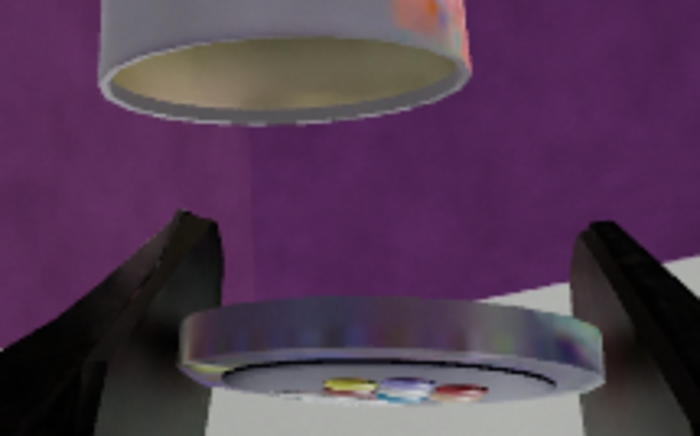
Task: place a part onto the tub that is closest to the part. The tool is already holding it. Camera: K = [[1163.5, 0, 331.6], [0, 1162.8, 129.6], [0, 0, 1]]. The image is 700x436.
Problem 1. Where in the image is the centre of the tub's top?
x=286, y=86

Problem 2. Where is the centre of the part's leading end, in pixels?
x=388, y=336

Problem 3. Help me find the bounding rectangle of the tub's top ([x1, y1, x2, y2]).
[168, 55, 402, 112]

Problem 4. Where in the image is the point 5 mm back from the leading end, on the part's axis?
x=387, y=381

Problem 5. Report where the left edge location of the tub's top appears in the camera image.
x=167, y=92

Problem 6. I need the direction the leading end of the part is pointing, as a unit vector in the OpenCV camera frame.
[0.03, -0.94, 0.33]

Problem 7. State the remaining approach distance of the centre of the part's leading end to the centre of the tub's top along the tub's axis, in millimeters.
29.9 mm

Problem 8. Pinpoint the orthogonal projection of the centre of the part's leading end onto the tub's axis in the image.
x=295, y=341

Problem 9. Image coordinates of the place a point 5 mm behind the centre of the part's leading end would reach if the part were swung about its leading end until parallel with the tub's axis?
x=390, y=381

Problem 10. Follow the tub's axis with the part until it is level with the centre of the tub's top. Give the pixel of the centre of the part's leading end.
x=374, y=83

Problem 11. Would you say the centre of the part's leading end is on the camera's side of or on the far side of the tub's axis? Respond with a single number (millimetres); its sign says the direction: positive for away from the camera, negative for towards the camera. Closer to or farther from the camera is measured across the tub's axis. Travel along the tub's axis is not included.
0.1

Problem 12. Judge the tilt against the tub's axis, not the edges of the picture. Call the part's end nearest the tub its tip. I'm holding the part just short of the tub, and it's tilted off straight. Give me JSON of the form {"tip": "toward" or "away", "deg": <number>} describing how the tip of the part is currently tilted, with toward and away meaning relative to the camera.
{"tip": "away", "deg": 7.7}

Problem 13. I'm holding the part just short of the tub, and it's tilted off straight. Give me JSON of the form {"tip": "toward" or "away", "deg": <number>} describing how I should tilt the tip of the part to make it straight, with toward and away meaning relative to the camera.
{"tip": "toward", "deg": 7.7}

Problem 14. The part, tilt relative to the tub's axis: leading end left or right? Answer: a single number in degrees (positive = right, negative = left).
4.2

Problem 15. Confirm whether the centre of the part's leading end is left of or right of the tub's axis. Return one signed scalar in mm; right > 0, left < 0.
10.6

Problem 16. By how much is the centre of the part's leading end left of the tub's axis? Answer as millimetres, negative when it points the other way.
-10.6

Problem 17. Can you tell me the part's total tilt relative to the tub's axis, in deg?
8.7
